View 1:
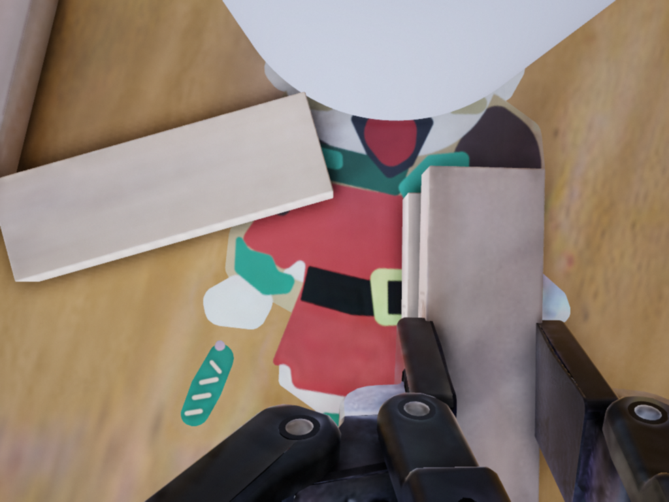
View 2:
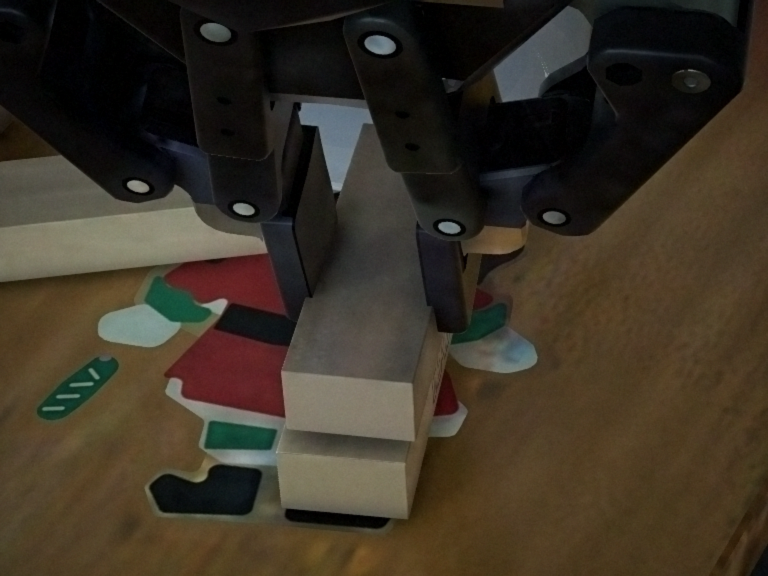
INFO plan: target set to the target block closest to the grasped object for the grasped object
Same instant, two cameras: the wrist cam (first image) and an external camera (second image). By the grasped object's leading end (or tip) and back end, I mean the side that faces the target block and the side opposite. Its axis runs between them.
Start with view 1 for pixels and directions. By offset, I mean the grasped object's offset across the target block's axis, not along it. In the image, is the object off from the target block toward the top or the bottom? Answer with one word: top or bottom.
top
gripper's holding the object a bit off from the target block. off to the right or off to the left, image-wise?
to the right
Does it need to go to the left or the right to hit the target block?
left
